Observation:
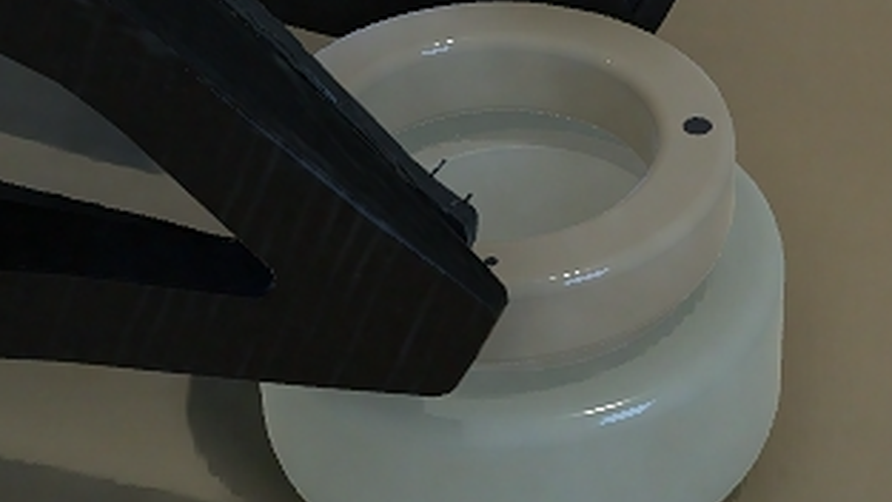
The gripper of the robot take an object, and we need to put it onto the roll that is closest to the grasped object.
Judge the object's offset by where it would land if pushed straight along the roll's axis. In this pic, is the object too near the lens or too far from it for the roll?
Too far

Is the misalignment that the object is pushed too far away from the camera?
Yes

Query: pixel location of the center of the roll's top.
[519, 242]

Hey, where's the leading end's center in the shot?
[497, 211]

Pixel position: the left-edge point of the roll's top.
[249, 257]

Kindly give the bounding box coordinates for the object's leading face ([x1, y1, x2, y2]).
[257, 73, 733, 371]

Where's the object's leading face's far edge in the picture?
[491, 73]

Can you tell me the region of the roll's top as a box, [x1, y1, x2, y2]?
[249, 87, 781, 427]

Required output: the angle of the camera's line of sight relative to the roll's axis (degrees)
50.1°

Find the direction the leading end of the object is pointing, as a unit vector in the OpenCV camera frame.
[-0.05, 0.82, 0.57]

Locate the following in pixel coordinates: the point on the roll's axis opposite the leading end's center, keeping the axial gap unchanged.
[517, 215]

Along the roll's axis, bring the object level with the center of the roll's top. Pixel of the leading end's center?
[498, 237]
